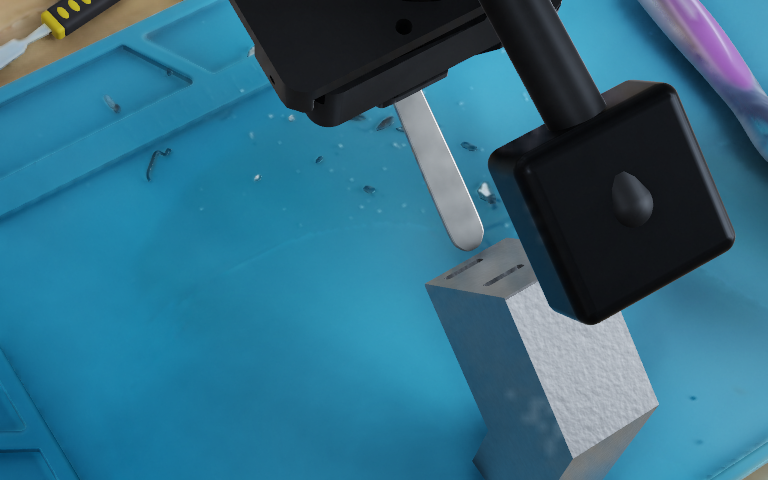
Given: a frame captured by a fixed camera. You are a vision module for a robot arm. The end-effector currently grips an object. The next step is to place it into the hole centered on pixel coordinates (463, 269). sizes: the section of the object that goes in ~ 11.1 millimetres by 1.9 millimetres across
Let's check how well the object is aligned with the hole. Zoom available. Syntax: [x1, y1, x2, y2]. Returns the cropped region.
[380, 130, 590, 340]
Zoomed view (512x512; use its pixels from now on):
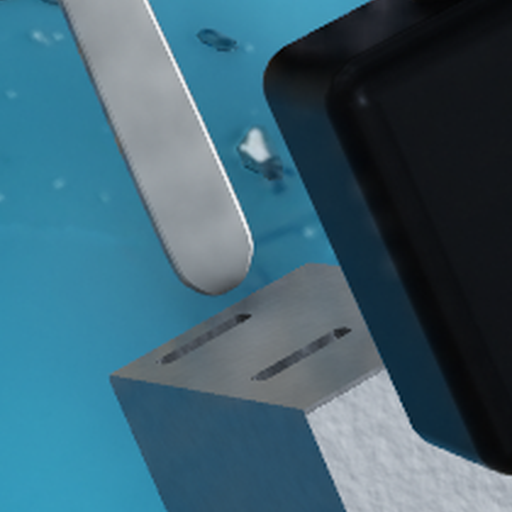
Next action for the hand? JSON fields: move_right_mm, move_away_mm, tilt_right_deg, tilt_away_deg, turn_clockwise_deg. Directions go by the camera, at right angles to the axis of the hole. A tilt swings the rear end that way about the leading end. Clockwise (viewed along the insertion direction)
{"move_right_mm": -5.1, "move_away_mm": -8.3, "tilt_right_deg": 0, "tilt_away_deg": 4, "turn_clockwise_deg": -9}
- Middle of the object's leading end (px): (228, 290)
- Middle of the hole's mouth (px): (203, 338)
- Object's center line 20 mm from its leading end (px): (166, 146)
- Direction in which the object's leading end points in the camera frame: [0.40, 0.87, 0.29]
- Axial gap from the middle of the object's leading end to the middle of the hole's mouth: 2.2 mm
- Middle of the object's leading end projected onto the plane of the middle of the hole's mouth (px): (235, 306)
